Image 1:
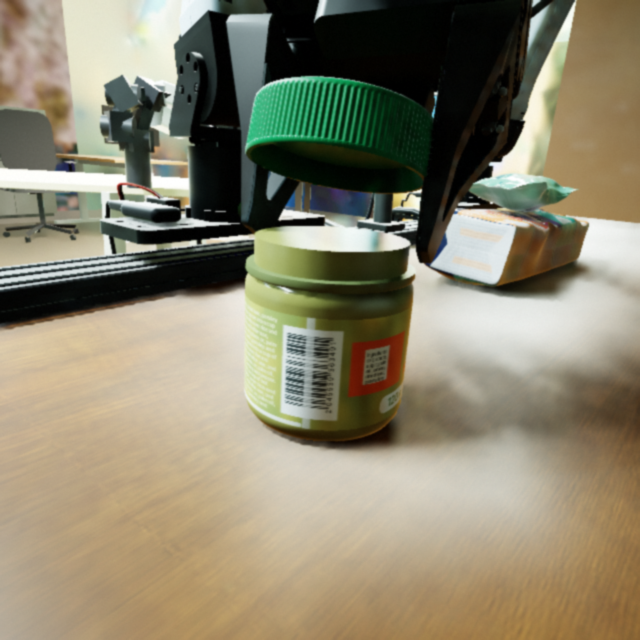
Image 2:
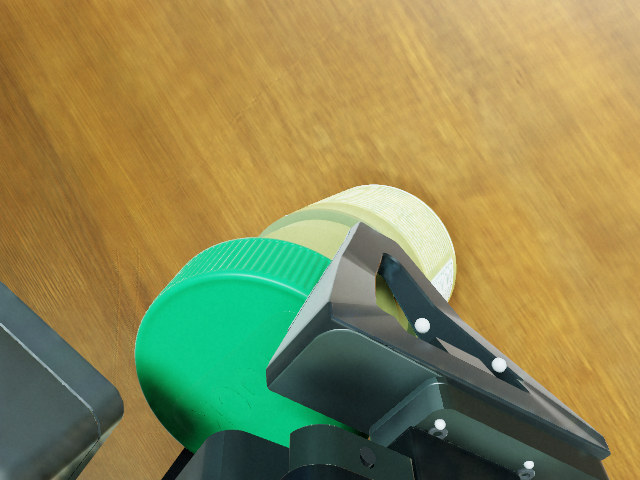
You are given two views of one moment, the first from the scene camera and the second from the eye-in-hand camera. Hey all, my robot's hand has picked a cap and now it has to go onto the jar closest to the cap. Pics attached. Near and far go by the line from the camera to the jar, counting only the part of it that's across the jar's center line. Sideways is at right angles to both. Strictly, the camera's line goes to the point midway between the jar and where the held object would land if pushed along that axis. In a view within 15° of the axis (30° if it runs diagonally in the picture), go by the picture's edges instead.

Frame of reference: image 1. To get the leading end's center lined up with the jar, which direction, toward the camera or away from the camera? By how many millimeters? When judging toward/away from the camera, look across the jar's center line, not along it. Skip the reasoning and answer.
0 mm
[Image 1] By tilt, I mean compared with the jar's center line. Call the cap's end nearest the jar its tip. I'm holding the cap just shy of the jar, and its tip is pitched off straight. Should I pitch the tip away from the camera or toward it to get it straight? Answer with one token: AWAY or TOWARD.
AWAY
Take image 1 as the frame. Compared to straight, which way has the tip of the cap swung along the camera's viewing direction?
Toward the camera
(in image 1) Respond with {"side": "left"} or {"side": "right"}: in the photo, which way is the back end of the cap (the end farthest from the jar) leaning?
{"side": "right"}
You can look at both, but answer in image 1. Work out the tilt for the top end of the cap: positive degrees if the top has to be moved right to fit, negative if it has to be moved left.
-6°
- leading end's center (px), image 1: (336, 171)
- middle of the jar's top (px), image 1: (332, 237)
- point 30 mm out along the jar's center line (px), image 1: (337, 154)
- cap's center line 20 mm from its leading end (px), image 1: (345, 116)
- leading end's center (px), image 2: (273, 344)
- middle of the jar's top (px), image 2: (310, 315)
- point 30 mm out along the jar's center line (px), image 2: (263, 352)
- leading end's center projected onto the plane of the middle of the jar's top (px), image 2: (309, 315)
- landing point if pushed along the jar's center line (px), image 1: (332, 237)
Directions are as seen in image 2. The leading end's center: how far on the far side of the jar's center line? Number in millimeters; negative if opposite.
0
